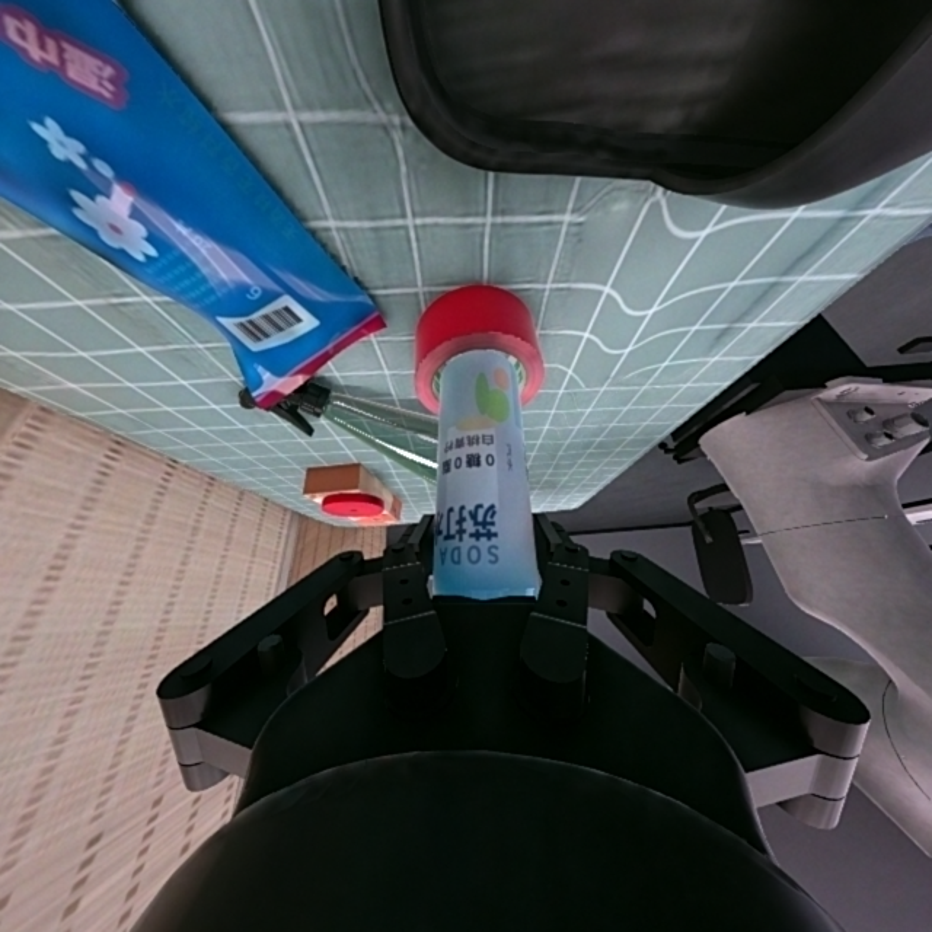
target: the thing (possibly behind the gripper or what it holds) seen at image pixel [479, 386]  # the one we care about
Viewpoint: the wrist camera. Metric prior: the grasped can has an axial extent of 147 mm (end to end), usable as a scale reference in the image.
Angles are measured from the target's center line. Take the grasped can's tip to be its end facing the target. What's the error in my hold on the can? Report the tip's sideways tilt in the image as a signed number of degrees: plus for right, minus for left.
4°
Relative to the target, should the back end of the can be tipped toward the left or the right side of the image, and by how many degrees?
Toward the right side, 4 degrees
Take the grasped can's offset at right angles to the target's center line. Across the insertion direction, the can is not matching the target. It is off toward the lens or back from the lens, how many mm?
Toward the lens, 28.6 mm.
